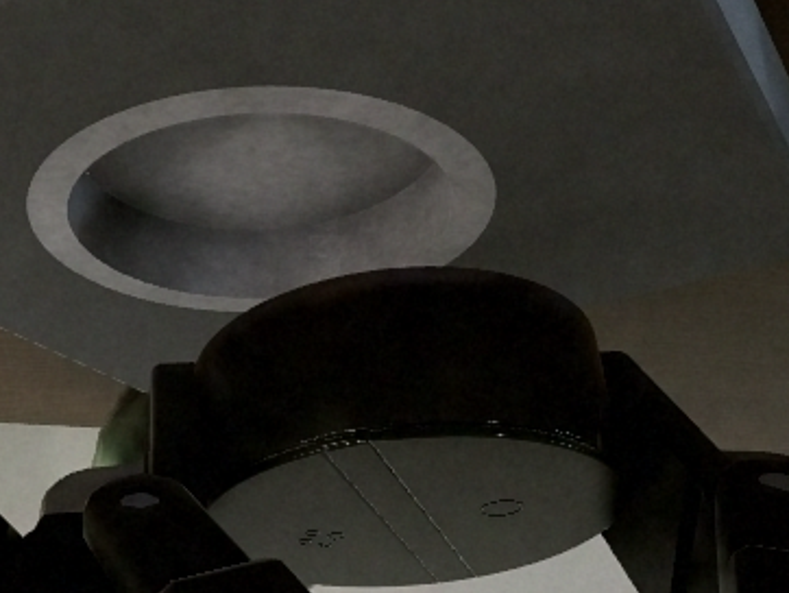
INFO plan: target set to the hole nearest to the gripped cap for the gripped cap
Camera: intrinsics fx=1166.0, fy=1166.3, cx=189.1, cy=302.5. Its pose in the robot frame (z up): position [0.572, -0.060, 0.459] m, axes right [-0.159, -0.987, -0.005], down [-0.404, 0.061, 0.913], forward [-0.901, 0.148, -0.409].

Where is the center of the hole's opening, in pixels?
[258, 219]
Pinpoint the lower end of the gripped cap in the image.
[390, 372]
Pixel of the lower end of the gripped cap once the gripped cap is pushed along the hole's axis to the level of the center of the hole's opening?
[379, 210]
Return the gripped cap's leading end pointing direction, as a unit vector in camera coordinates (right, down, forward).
[-0.02, -0.86, 0.52]
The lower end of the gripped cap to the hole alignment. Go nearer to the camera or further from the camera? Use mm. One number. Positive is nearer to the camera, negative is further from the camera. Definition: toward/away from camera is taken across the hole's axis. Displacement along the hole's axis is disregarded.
-0.7
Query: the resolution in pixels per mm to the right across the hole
6.6
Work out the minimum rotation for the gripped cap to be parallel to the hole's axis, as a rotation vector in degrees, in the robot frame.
[-3, -7, 0]
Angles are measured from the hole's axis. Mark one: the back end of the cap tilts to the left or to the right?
right
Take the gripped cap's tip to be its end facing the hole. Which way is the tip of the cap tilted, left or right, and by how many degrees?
Left, 2 degrees
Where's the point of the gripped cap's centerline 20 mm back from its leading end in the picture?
[407, 507]
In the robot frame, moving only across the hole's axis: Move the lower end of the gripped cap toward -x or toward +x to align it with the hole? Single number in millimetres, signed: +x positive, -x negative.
0.0
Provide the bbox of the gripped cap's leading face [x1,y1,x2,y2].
[193, 264, 595, 453]
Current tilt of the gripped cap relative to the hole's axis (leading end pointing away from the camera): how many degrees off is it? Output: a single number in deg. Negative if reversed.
+7
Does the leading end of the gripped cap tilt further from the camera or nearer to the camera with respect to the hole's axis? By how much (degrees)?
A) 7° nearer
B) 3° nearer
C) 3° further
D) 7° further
D
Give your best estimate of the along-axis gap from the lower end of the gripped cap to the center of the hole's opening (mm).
25.8 mm
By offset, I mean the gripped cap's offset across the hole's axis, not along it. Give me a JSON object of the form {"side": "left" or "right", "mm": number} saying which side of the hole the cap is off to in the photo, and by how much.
{"side": "right", "mm": 18.0}
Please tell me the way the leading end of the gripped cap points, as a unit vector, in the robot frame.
[-0.12, 0.05, -0.99]
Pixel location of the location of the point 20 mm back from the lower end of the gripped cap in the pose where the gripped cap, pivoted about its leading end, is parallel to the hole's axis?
[400, 513]
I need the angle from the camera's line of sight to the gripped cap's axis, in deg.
63°
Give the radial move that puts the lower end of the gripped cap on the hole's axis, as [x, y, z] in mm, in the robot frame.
[0.0, 18.0, 0.0]
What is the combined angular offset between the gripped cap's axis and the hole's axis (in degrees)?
7°
